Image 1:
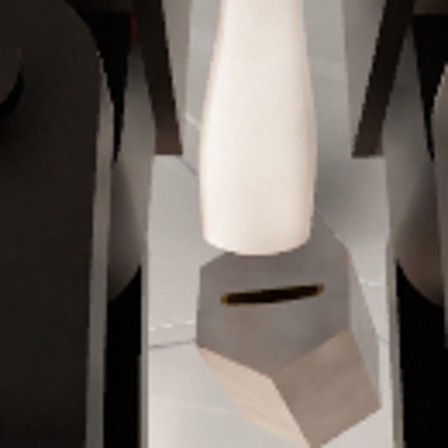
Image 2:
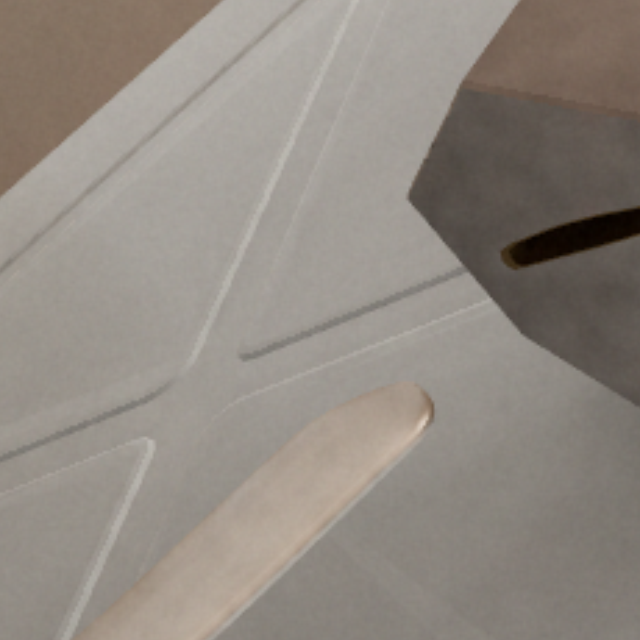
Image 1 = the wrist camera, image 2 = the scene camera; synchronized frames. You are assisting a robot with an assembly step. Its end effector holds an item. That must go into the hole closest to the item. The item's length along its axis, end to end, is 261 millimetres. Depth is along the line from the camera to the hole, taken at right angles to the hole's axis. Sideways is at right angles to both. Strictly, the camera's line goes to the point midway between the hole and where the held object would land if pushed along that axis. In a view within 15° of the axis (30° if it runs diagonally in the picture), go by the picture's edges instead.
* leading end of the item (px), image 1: (257, 251)
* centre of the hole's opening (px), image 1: (271, 296)
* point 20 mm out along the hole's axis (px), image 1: (243, 235)
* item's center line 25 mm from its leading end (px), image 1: (255, 177)
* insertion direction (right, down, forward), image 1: [0.18, 0.65, 0.74]
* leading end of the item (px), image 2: (412, 388)
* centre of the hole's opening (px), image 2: (581, 235)
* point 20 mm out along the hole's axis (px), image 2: (471, 412)
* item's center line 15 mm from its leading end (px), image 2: (268, 516)
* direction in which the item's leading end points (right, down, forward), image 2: [0.62, -0.55, 0.56]
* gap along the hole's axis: 20.7 mm
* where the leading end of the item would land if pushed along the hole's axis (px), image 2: (530, 206)
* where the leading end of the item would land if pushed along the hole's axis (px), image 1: (285, 313)

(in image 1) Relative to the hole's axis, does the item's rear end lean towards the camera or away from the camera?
towards

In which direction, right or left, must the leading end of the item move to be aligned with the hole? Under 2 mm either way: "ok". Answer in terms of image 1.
ok

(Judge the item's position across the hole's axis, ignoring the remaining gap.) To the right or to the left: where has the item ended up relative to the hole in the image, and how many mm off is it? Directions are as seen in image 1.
To the right, 0.9 mm

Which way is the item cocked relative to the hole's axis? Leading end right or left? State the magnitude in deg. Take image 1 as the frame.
9° left

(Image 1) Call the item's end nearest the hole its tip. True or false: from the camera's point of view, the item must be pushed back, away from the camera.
True
